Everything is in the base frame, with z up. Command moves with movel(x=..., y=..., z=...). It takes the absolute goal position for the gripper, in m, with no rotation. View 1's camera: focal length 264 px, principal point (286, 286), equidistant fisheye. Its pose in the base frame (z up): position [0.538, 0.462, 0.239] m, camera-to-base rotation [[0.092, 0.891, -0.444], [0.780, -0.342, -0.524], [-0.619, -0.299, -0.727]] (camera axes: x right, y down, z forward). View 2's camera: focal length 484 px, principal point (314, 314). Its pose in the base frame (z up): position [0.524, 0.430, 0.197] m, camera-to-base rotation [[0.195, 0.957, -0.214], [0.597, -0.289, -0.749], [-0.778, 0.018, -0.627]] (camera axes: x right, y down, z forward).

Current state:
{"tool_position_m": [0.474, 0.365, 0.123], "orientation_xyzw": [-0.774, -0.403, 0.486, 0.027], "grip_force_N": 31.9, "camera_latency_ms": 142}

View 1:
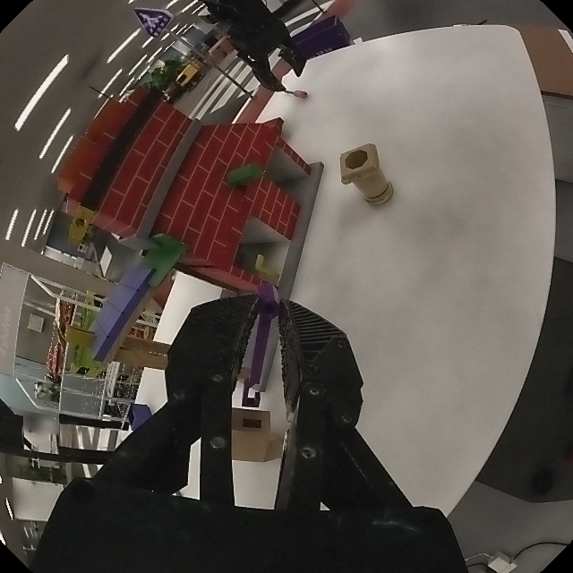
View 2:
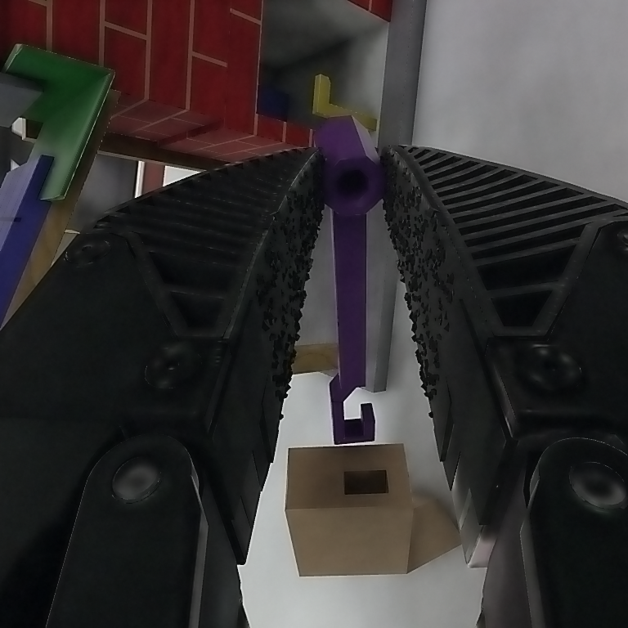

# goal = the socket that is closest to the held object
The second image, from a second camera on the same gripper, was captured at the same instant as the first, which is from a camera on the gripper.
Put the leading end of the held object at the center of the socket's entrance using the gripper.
movel(x=0.492, y=0.362, z=0.120)
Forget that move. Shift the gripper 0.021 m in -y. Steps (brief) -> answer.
Now at [0.474, 0.365, 0.123]
Move by [0.000, -0.021, 0.000]
x: 0.474 + 0.000 = 0.474
y: 0.365 - 0.021 = 0.344
z: 0.123 + 0.000 = 0.123
Final answer: movel(x=0.474, y=0.344, z=0.123)
